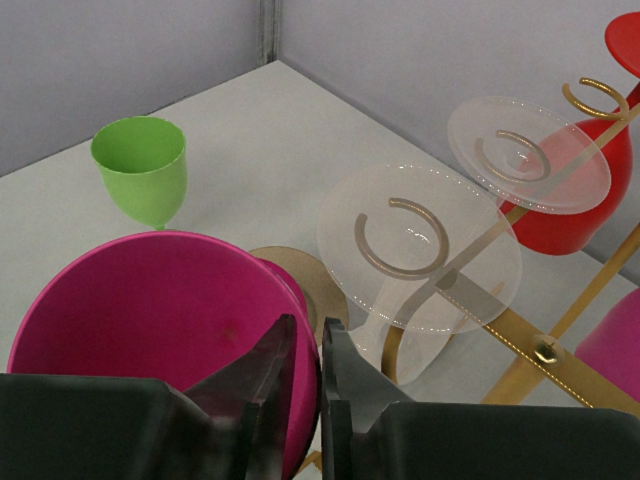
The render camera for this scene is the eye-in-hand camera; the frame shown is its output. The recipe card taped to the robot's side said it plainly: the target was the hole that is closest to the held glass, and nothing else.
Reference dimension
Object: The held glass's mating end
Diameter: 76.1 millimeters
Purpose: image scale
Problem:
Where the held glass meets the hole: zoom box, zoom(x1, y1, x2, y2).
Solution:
zoom(140, 200, 370, 430)
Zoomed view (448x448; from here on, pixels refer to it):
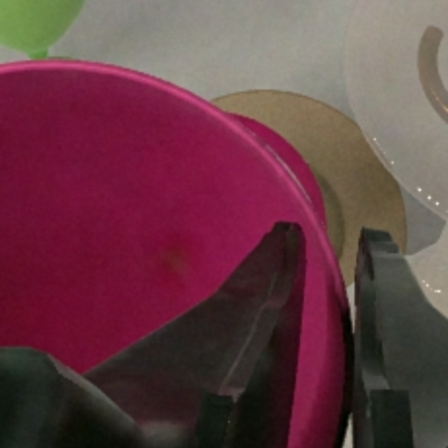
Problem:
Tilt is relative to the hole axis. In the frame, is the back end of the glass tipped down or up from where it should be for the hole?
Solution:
down
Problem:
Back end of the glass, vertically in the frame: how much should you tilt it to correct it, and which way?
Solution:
1.7°, up
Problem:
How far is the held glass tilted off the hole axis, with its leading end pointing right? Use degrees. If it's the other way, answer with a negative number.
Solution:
-0.7
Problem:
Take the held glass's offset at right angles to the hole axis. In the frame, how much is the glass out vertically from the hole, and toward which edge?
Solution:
12.6 mm, toward the top edge
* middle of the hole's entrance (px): x=263, y=233
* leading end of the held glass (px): x=206, y=230
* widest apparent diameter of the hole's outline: 166 px
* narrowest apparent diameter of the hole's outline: 163 px
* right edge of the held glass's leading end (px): x=327, y=230
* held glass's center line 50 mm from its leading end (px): x=181, y=250
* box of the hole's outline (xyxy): [181, 150, 345, 316]
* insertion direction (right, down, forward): [-0.01, 0.09, 1.00]
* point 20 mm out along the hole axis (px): x=259, y=236
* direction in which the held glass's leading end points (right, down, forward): [-0.02, 0.06, 1.00]
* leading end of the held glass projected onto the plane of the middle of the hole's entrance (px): x=252, y=206
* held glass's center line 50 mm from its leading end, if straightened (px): x=179, y=245
